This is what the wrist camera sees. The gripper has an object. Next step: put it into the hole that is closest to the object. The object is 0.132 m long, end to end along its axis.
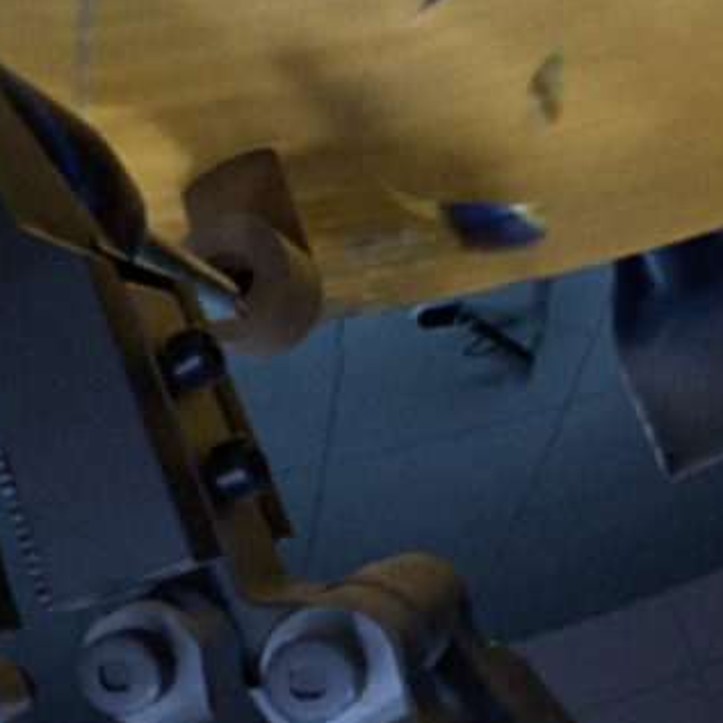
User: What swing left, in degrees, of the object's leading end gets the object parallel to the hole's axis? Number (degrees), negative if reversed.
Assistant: 9
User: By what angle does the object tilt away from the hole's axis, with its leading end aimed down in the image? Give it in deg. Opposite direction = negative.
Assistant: 7
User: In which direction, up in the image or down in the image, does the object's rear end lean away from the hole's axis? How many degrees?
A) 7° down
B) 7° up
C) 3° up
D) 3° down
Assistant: B
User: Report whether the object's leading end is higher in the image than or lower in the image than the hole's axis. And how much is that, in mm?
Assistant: Lower, 7.4 mm
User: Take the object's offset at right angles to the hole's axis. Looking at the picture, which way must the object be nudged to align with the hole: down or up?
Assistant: Up
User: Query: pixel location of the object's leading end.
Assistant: (246, 314)
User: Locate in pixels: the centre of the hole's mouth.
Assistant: (225, 277)
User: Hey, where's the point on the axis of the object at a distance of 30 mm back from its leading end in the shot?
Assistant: (143, 257)
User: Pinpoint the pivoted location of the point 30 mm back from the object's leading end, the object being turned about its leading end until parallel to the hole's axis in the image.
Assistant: (174, 277)
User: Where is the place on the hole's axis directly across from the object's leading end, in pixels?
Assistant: (220, 274)
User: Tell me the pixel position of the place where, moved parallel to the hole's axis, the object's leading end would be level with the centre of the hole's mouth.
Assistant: (250, 317)
